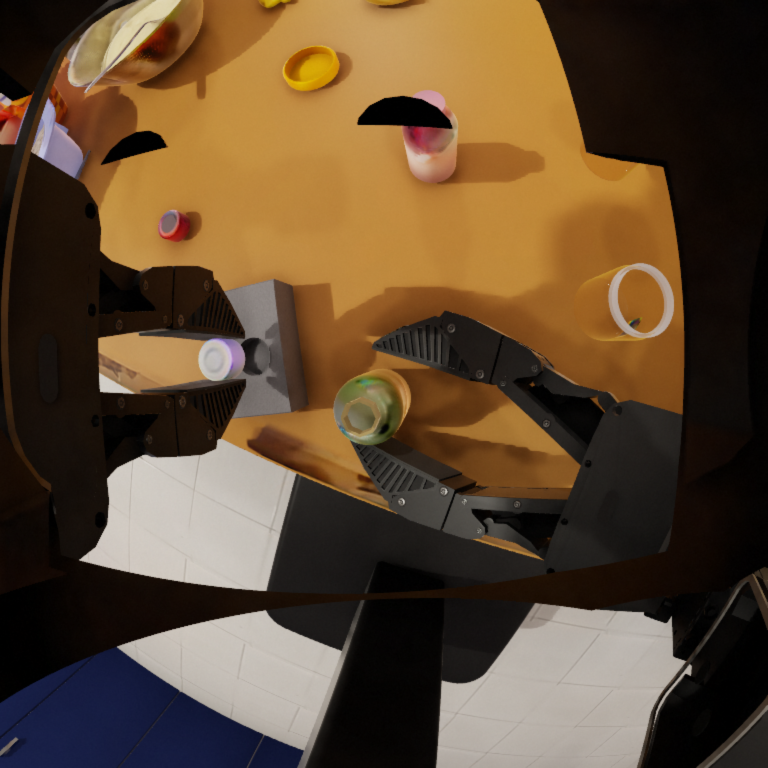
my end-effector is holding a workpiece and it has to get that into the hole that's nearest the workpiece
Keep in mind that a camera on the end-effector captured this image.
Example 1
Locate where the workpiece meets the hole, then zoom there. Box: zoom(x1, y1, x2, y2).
zoom(190, 290, 290, 390)
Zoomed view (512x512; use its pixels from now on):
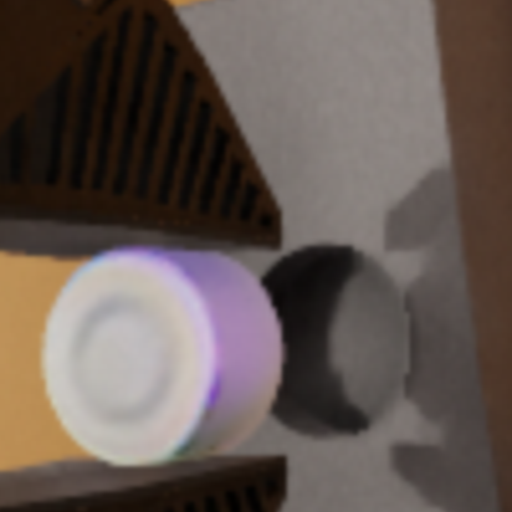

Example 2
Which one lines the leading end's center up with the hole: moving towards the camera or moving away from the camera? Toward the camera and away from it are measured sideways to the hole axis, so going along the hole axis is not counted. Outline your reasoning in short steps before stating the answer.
Leading end at (198, 353), hole at (324, 341)
Gap along the axis ≈ 25.1 mm
Pushed straight in, it lands at (304, 344)
Its miss has a component of 20.3 px away from the camera
Scale that way ≈ 7.04 px/mm
Offset = 20.3 / 7.04 = 2.9 mm
Answer: Towards

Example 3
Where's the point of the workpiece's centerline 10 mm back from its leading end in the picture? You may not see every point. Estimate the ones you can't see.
(151, 355)

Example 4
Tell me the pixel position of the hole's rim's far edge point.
(242, 348)

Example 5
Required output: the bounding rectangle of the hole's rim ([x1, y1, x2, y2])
[242, 243, 411, 439]

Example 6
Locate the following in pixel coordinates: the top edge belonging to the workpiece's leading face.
(192, 249)

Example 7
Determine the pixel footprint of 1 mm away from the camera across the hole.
7.1

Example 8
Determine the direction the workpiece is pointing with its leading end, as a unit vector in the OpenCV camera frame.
[0.13, -0.09, 0.99]

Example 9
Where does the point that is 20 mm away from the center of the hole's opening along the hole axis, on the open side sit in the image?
(242, 348)
